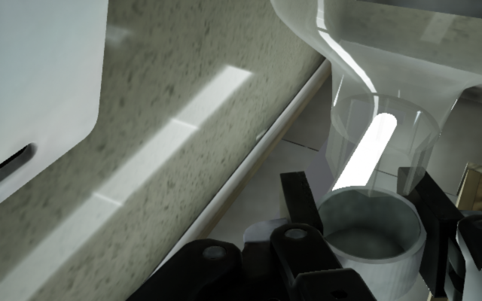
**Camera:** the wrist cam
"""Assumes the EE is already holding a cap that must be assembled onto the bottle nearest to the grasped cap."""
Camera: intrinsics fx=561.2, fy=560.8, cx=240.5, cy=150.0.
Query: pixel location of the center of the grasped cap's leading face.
(367, 221)
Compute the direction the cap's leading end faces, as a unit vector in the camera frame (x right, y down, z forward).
[-0.03, -0.81, -0.59]
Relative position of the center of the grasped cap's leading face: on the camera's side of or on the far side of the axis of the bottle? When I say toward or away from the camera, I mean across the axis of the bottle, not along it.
Camera's side
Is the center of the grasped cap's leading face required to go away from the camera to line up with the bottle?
Yes
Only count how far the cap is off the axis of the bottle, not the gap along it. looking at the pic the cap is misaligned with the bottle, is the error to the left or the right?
to the right
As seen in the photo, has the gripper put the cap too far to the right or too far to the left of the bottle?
It has put it too far to the right.
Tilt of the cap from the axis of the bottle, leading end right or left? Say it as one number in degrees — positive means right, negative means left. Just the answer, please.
-5
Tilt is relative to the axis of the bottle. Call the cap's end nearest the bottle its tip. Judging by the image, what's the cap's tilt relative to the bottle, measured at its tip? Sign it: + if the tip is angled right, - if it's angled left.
-5°
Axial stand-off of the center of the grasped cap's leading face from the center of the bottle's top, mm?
14.3 mm
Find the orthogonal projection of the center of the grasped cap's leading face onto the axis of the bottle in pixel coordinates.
(363, 206)
